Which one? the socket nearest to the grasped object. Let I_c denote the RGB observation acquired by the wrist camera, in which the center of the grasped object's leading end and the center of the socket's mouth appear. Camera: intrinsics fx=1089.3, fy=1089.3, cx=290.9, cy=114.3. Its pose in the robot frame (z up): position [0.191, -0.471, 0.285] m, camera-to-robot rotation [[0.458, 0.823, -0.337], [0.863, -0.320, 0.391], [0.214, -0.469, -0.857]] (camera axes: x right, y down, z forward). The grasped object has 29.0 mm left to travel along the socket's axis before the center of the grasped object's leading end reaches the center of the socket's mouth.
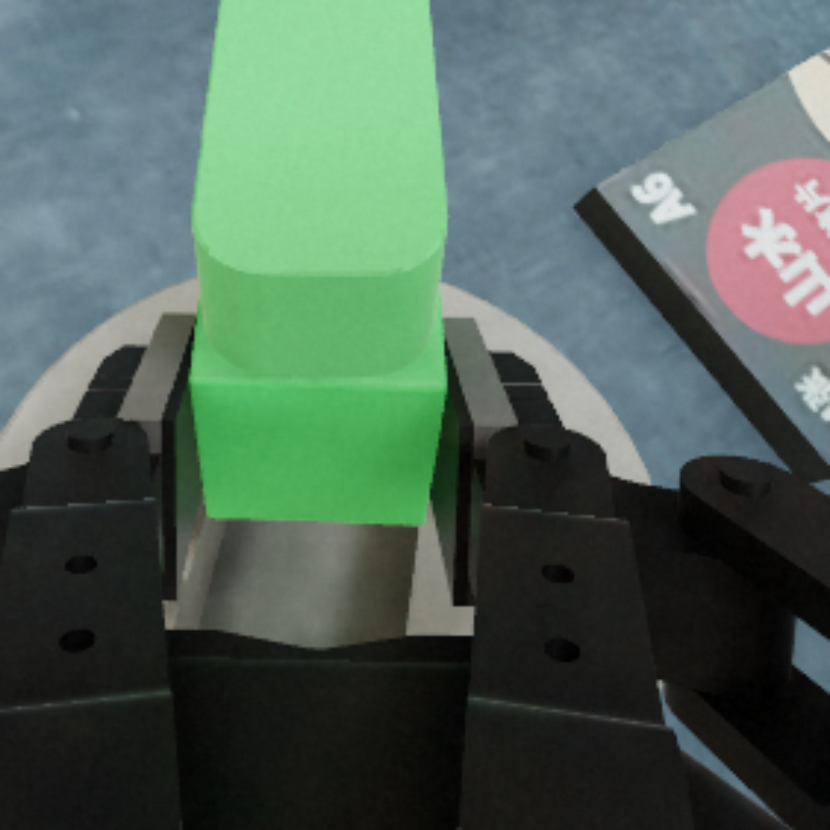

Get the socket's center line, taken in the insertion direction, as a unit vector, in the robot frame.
[0.43, 0.00, -0.90]
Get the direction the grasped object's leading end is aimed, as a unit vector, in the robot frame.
[0.36, 0.04, -0.93]
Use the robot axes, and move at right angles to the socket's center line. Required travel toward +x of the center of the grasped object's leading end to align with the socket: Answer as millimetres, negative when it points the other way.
10
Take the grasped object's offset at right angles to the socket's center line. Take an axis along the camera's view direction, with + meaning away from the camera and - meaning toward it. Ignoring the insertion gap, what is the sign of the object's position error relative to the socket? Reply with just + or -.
+
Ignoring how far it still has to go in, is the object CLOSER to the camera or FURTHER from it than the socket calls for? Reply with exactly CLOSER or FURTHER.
FURTHER
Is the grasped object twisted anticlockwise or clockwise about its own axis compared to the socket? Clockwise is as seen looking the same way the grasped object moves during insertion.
Anticlockwise
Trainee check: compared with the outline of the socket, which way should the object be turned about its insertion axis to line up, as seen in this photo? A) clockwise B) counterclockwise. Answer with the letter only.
A
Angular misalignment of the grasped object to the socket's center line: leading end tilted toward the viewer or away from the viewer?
Away
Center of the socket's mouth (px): (314, 509)
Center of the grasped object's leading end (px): (320, 338)
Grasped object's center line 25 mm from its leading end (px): (322, 240)
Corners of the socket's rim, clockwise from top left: (255, 339), (438, 368), (395, 740), (155, 690)
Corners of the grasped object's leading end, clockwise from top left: (237, 192), (408, 196), (427, 529), (206, 521)
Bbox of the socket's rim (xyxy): [155, 339, 438, 740]
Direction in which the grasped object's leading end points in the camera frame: [0.00, 0.72, 0.69]
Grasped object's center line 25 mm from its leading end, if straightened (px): (322, 229)
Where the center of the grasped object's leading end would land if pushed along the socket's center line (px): (318, 443)
